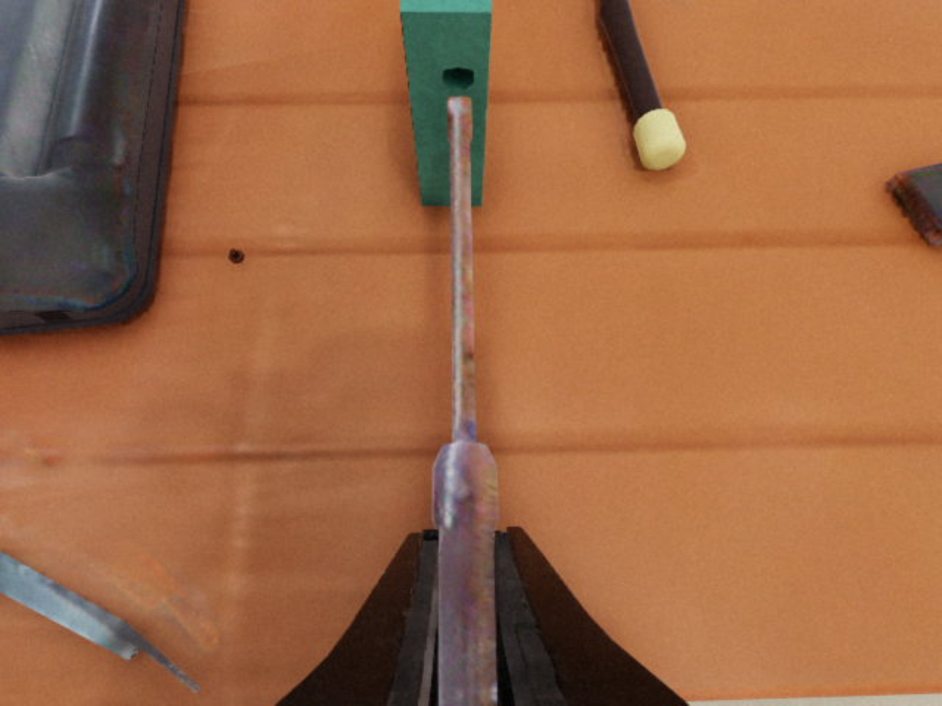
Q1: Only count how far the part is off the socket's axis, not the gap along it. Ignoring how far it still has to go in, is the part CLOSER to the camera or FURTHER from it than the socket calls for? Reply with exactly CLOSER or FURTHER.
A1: CLOSER
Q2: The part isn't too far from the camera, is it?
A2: No, it isn't.
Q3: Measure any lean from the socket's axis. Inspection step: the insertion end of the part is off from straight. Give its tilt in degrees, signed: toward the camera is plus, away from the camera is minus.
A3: 8°
